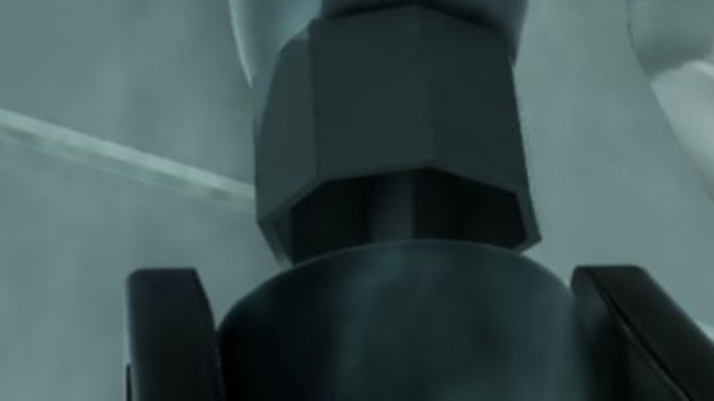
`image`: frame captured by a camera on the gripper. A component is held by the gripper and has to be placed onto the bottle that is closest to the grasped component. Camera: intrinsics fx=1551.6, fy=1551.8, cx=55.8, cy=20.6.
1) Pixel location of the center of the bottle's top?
(401, 232)

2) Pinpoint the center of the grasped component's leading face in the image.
(390, 318)

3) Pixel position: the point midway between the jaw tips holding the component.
(378, 345)

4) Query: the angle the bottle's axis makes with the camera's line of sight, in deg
62

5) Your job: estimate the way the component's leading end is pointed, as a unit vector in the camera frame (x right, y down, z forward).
[-0.01, -0.81, 0.59]

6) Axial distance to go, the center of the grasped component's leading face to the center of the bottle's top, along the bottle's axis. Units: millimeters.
14.8 mm

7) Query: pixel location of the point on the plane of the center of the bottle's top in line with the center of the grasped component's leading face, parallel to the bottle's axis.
(379, 189)

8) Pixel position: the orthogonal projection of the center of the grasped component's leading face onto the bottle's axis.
(413, 358)

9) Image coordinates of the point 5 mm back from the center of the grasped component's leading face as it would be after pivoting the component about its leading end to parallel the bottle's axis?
(395, 365)

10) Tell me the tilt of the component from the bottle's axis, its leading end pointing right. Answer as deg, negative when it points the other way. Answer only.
-3

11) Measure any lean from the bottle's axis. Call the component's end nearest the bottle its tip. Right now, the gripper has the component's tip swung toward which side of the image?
Left

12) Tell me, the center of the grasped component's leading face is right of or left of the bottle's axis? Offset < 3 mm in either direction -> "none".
none

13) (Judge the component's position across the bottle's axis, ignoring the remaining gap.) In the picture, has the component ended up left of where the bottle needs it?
Yes

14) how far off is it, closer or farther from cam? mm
closer, 10.1 mm

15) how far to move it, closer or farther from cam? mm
farther, 10.1 mm
